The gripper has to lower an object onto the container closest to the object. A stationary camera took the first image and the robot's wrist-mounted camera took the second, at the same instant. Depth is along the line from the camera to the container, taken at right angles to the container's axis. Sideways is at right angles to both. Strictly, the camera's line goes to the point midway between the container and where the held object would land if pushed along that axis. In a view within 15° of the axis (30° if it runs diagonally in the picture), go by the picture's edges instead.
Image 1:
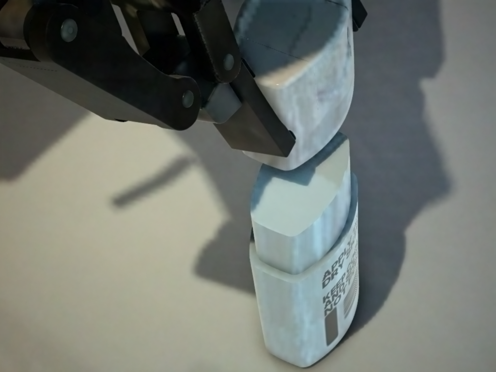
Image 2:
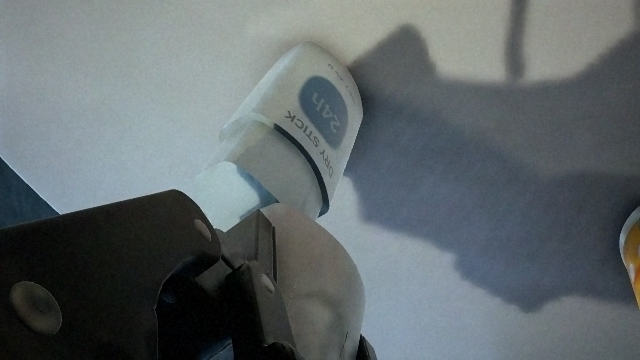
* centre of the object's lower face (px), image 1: (297, 107)
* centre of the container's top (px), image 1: (300, 176)
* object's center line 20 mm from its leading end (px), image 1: (293, 70)
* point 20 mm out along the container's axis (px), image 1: (297, 143)
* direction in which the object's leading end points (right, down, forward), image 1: [0.09, 0.50, 0.86]
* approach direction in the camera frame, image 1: [0.08, 0.48, 0.87]
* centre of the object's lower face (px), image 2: (303, 265)
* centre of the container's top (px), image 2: (248, 218)
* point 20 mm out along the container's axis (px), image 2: (224, 261)
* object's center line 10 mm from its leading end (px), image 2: (295, 288)
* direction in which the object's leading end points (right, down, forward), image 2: [0.21, -0.53, 0.82]
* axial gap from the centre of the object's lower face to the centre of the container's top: 6.6 mm
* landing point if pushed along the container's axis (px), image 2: (308, 251)
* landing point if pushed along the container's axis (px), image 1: (298, 118)
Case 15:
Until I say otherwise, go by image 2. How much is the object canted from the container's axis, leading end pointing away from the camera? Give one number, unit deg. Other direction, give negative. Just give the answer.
1
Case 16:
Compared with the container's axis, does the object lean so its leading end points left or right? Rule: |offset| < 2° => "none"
none
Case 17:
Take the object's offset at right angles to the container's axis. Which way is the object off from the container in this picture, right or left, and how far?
Right, 20.8 mm
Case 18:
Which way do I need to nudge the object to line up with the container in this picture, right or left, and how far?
Left, 20.8 mm
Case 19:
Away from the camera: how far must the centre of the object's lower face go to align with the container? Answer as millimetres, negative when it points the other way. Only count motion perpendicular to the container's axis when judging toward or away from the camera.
-1.5
